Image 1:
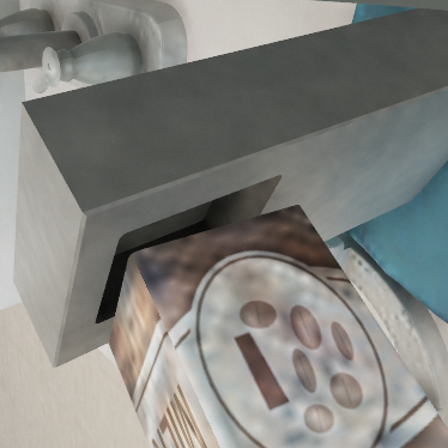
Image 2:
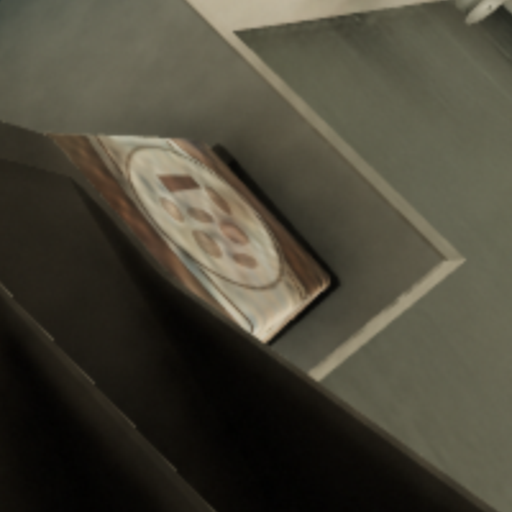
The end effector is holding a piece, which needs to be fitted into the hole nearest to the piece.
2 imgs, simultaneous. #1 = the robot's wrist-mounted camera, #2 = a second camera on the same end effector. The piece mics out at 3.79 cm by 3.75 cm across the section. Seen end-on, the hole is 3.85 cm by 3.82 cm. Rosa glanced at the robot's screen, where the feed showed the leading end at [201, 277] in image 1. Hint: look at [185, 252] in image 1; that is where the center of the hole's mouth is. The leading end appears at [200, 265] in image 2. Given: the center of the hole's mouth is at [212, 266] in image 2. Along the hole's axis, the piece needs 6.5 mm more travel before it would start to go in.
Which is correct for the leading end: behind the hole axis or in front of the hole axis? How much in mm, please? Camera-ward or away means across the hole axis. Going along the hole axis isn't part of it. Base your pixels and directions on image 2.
in front, 0.2 mm
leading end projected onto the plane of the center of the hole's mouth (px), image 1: [185, 252]
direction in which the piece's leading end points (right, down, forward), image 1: [-0.43, -0.73, 0.52]
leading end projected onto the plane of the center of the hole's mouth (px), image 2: [213, 265]
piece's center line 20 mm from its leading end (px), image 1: [245, 363]
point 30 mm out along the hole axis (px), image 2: [141, 268]
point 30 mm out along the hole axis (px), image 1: [263, 376]
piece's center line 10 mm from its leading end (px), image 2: [179, 272]
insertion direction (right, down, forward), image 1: [-0.51, -0.74, 0.43]
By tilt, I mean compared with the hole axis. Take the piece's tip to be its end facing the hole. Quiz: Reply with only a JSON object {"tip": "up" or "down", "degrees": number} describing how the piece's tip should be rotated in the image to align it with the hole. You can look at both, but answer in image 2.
{"tip": "down", "degrees": 7}
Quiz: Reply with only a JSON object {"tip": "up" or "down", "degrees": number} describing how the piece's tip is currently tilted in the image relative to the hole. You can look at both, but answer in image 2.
{"tip": "up", "degrees": 7}
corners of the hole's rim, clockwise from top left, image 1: [120, 235], [284, 173], [231, 263], [94, 325]
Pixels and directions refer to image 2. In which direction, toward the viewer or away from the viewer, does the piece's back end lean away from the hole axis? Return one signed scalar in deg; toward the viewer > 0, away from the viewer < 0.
1
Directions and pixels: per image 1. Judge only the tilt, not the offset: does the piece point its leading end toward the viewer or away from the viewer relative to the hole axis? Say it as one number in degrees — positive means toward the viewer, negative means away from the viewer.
-6
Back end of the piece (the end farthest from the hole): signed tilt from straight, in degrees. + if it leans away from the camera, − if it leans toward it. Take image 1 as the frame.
-6°
